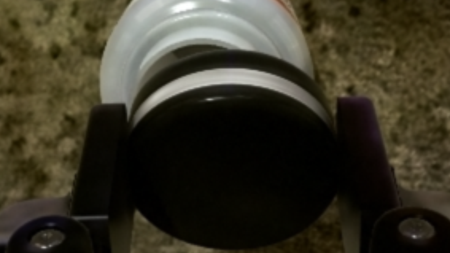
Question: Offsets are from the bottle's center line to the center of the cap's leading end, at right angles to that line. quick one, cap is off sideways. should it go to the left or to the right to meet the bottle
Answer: to the left

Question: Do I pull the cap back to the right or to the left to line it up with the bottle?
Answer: left

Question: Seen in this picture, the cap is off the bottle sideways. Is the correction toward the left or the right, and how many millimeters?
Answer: Toward the left, 5.9 mm

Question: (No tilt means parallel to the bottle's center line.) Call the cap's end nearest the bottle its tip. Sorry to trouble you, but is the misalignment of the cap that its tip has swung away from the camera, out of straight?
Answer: No

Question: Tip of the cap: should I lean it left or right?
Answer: Right.
